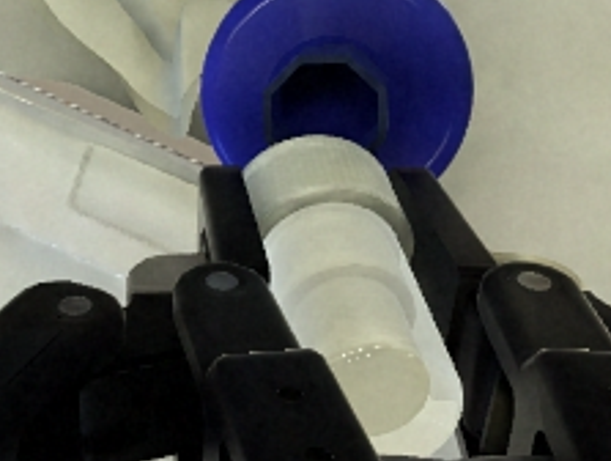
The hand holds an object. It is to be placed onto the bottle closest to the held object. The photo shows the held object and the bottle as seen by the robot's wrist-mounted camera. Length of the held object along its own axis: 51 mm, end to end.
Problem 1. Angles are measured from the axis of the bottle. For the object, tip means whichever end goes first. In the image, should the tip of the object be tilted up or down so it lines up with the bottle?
down
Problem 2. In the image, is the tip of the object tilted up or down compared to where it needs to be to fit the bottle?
up
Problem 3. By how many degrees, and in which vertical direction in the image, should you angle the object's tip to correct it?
14° down
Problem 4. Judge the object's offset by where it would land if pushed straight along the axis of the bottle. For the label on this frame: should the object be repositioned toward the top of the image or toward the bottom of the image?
Top
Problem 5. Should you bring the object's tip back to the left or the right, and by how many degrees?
The right, 15°
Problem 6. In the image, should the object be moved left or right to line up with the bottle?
Right
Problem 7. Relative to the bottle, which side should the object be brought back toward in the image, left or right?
Right
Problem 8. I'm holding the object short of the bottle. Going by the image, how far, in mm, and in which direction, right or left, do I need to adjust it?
1.4 mm, right
